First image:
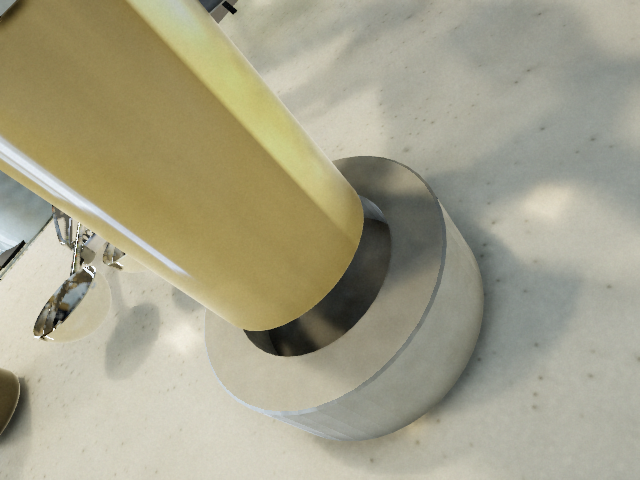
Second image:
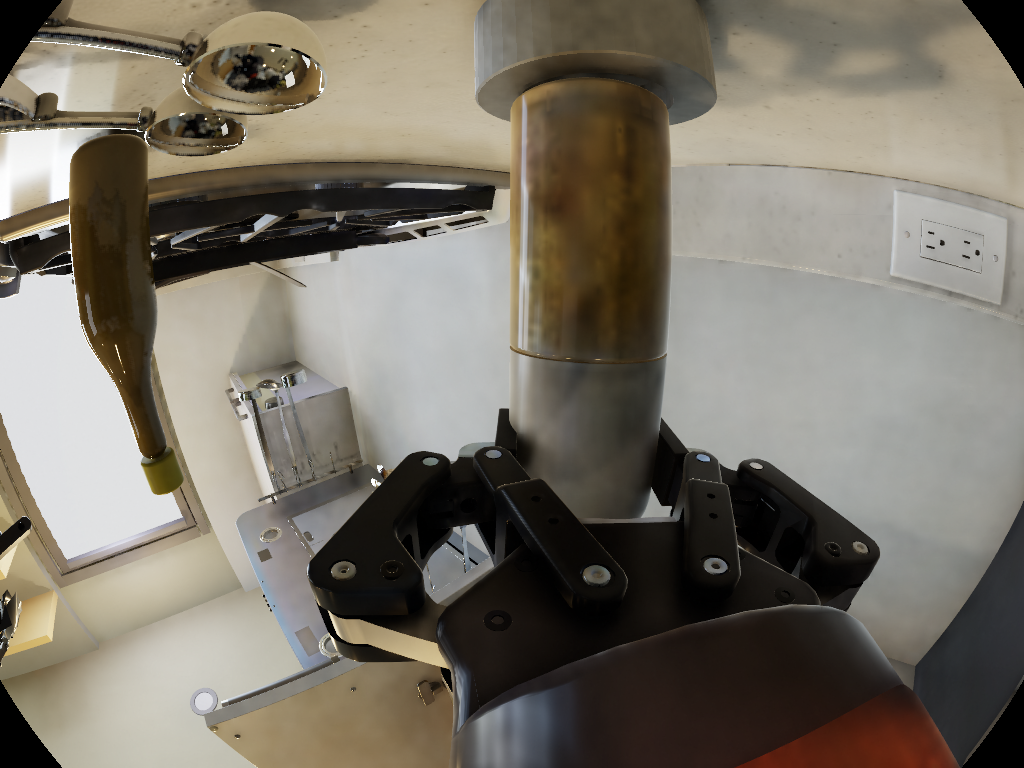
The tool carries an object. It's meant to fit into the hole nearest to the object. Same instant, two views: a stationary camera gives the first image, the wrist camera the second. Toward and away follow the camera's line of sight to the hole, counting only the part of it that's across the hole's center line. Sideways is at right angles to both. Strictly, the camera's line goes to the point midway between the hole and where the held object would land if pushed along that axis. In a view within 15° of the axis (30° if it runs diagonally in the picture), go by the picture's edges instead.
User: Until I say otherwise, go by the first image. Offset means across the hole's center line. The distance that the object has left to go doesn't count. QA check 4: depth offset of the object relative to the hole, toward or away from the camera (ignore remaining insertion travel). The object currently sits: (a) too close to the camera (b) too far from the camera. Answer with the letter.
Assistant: b

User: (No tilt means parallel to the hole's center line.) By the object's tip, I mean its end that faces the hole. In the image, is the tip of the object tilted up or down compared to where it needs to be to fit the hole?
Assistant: down

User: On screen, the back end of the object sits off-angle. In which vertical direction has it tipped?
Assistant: Up

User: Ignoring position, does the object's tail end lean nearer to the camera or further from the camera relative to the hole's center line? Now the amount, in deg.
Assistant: Further, 5.0°

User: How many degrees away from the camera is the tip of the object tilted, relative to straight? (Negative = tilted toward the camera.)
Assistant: -5.0°
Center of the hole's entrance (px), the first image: (307, 267)
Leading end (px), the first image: (288, 251)
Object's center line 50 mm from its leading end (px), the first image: (169, 143)
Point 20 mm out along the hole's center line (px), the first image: (269, 235)
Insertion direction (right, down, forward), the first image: [0.54, 0.51, 0.67]
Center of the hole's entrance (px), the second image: (596, 101)
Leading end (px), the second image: (589, 110)
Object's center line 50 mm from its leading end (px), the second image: (591, 239)
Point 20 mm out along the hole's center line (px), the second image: (598, 149)
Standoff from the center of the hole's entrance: 5.6 mm
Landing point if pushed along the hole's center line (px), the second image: (588, 97)
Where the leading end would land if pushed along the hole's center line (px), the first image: (298, 259)

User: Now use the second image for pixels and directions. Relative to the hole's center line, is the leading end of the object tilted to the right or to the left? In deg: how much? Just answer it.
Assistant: Right, 0.7°

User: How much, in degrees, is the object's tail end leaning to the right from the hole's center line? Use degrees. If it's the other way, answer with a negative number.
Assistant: -0.7
